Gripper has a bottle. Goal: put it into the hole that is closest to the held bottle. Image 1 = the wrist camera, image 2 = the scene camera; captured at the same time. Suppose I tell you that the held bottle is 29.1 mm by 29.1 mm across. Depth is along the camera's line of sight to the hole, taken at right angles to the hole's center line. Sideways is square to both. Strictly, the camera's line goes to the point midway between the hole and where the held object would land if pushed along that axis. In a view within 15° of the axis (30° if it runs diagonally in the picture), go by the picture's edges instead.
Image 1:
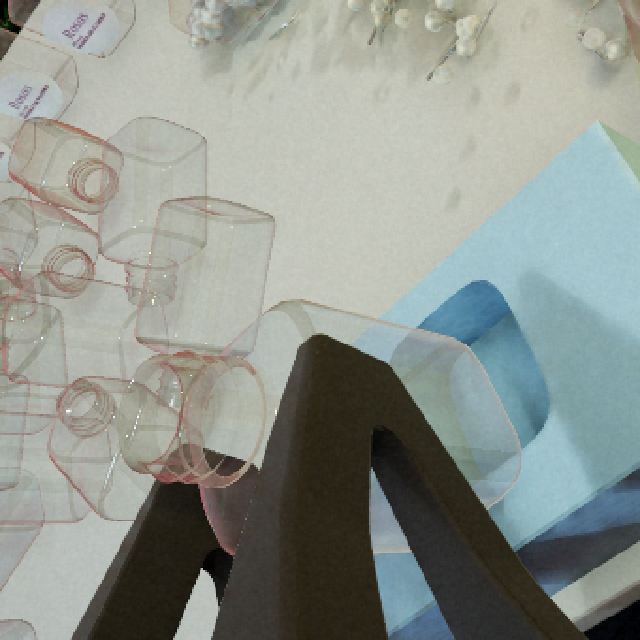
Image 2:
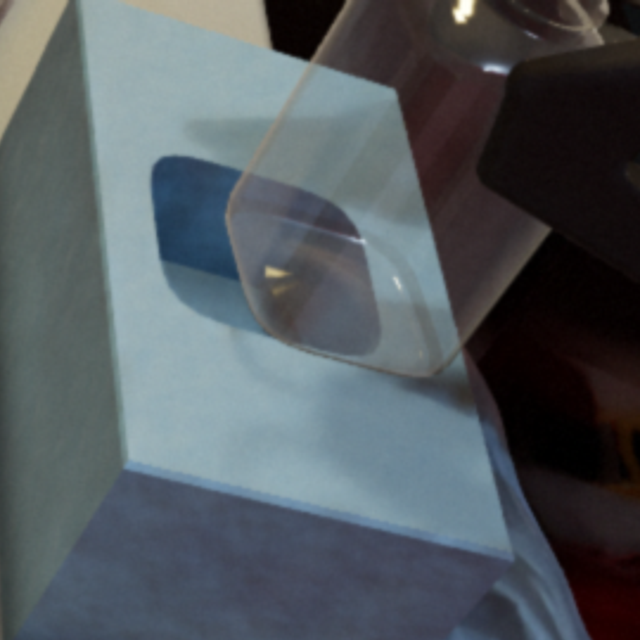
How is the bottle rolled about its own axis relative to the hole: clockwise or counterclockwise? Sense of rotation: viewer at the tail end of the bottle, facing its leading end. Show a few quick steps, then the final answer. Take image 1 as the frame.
Across its leading end, its midline runs from (414, 375) to (478, 518)
Matched to the hole, that would run from (416, 373) to (476, 520)
So it's rolled about 2° counterclockwise
So: counterclockwise
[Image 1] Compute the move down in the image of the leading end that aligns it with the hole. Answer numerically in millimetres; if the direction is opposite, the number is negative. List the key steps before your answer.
Leading end at (444, 443), hole at (461, 386)
Gap along the axis ≈ 1.3 mm
Pushed straight in, it lands at (449, 443)
Its miss has a component of 57.7 px down in the image
Scale that way ≈ 5.95 px/mm
Offset = 57.7 / 5.95 = 9.7 mm
So: -9.7
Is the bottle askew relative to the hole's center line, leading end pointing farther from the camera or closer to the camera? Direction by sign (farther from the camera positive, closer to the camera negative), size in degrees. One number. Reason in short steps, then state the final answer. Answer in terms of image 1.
If it were straight, the bottle would be seen about 41° from end-on
It's seen about 37° from end-on
Its tail end leans 41 - 37 = 4° closer to the camera, so its leading end points farther from the camera
So: 4
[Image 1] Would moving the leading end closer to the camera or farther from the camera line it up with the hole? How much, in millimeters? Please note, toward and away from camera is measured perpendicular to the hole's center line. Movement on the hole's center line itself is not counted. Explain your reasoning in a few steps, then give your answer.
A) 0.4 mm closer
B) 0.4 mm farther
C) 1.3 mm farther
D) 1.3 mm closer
Image 1: leading end at (444, 443), hole at (461, 386)
Image 2: leading end at (326, 296), hole at (265, 253)
Let g be the gap along the axis, d the offset away from image 1's camera, and s the offset downward in image 1
s ≈ 9.7 mm
In image 1 it looks 1.5 mm out along the axis: 0.65 g + 0.76 d - 0.04 s = 1.5
In image 2 it looks -0.4 mm out along the axis: 0.83 g - 0.56 d - 0.08 s = -0.4
Solving: g = 1.4 mm, d = 1.3 mm
So: D
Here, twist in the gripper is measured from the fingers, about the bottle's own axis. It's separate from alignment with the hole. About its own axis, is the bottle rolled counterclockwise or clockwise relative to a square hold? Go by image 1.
counterclockwise
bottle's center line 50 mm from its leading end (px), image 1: (210, 418)
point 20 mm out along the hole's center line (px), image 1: (380, 374)
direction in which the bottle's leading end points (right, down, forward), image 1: [0.63, 0.28, 0.73]
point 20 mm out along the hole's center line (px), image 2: (341, 136)
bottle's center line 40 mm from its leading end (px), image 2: (499, 40)
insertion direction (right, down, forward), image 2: [-0.37, 0.60, 0.71]
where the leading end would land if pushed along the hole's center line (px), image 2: (321, 304)
